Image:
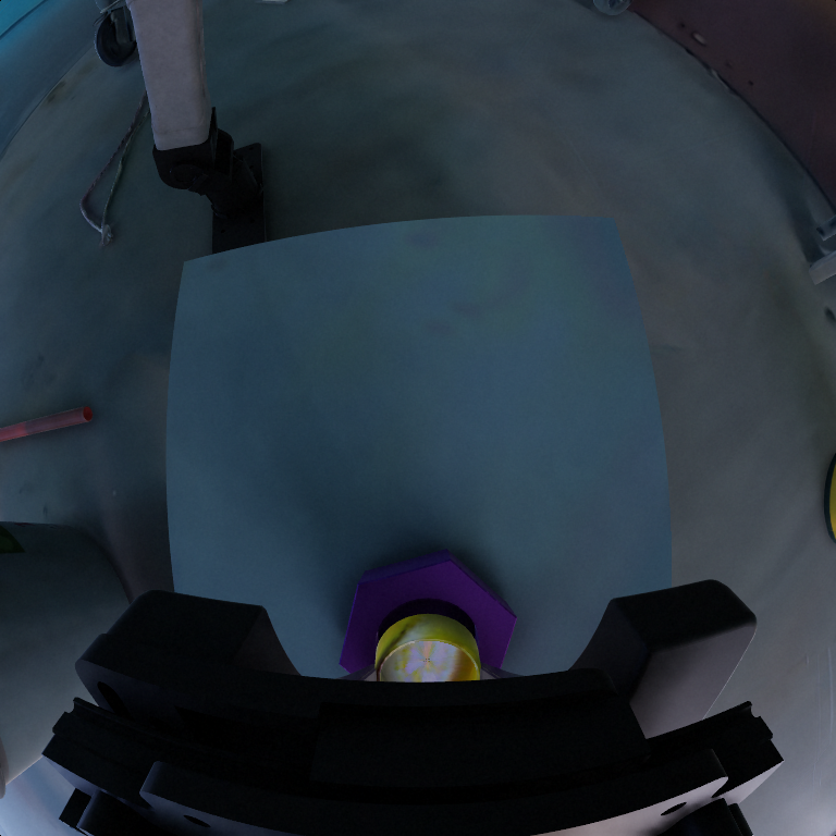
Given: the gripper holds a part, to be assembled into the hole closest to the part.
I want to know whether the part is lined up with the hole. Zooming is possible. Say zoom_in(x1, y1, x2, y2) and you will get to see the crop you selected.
zoom_in(340, 550, 520, 730)
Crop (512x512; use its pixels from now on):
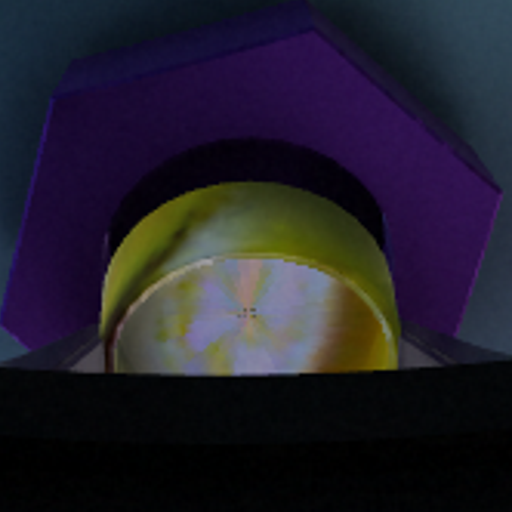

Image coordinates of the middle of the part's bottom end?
[247, 303]

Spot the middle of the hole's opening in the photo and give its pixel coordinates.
[248, 270]

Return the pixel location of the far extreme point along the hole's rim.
[253, 392]

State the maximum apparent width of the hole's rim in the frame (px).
293 px

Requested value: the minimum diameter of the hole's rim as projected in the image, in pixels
253 px

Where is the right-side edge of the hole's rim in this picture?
[394, 260]

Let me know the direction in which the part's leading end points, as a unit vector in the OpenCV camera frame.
[-0.01, 0.06, 1.00]

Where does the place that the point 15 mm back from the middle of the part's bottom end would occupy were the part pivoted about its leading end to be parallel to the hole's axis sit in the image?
[250, 354]

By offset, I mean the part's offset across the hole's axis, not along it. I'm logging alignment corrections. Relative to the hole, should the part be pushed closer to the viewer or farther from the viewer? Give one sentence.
It should be pushed closer to the viewer.

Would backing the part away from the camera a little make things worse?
Yes

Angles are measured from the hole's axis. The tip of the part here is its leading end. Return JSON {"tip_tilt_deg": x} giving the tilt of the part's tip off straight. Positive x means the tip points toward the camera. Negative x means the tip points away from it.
{"tip_tilt_deg": 4}
